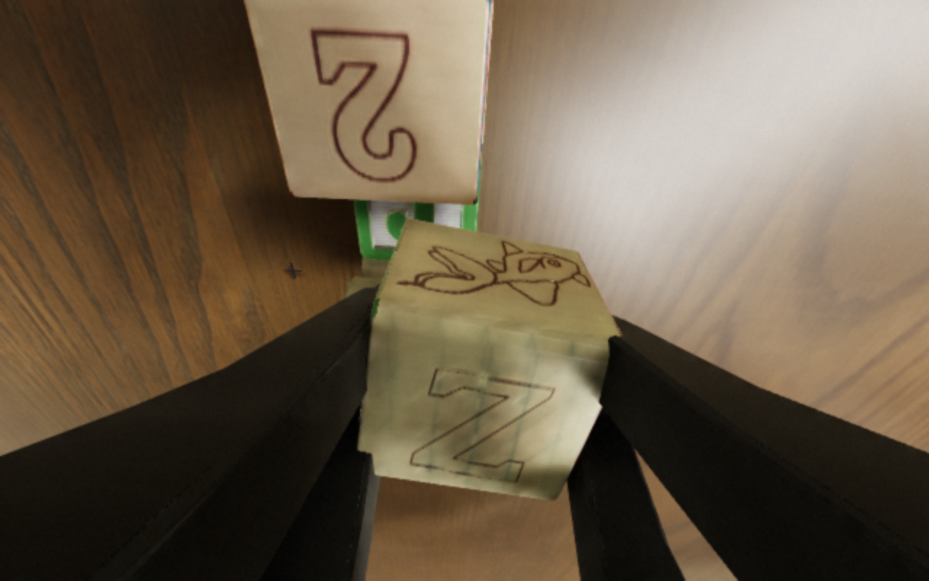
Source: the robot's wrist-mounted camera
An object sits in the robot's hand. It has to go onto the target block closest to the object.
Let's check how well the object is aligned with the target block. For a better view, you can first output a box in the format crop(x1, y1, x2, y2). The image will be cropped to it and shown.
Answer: crop(280, 101, 760, 581)
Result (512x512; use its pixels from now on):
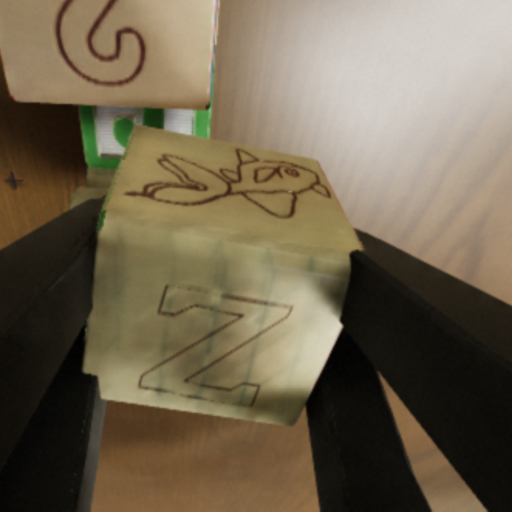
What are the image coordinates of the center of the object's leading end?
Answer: [208, 215]
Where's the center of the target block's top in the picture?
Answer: [144, 118]
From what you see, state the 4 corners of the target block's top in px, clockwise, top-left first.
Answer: [68, 49], [216, 57], [207, 175], [84, 169]
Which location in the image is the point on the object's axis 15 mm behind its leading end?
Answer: [209, 266]
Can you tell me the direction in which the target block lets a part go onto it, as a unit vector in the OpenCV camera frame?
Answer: [0.02, -0.63, 0.77]
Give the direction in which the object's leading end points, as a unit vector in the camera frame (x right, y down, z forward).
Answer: [0.02, -0.49, 0.87]
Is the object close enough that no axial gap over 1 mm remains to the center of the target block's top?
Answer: No
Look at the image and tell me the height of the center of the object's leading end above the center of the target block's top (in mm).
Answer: 31
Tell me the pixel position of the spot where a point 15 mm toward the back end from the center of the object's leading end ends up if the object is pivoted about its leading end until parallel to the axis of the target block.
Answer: [208, 279]
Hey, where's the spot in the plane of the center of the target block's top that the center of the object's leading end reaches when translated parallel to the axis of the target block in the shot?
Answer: [208, 127]
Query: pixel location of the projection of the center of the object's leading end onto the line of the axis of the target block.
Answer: [125, 204]
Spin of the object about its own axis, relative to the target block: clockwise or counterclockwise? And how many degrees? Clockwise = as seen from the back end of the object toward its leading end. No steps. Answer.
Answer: 9° clockwise
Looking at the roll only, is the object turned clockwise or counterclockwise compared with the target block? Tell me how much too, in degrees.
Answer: 9° clockwise
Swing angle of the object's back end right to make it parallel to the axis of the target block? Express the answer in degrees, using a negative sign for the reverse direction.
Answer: 1
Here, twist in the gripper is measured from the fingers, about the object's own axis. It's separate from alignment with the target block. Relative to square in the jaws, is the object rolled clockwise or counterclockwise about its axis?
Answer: Clockwise
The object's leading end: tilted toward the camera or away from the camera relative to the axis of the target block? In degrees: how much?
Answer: 10° away
